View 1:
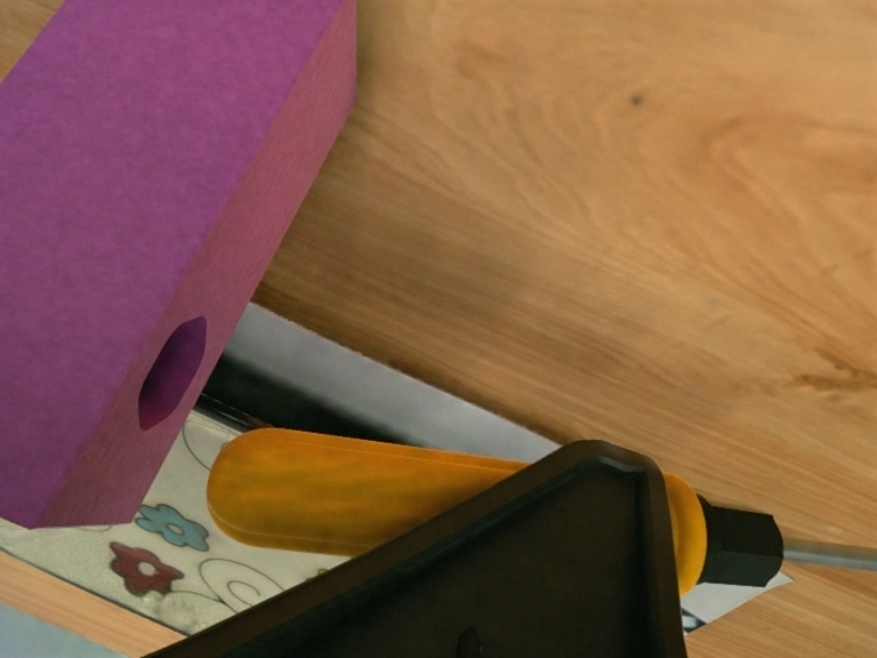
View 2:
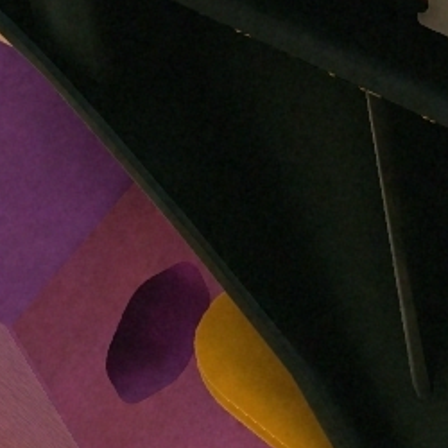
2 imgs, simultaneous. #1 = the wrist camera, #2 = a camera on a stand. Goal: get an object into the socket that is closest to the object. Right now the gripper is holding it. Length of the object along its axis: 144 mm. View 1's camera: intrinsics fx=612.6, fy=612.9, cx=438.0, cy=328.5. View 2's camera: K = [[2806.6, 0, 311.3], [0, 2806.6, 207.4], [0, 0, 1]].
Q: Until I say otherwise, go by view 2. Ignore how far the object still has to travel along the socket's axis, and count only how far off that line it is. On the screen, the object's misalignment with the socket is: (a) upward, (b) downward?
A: (a) upward
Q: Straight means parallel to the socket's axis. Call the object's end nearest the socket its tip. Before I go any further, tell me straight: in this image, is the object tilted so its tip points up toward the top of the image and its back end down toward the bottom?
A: Yes
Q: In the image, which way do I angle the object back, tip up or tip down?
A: Tip down
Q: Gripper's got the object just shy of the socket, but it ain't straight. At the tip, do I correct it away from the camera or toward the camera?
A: Away
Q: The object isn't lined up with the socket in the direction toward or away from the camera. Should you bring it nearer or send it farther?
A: Farther
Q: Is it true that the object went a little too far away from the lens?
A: No
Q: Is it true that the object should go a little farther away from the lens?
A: Yes
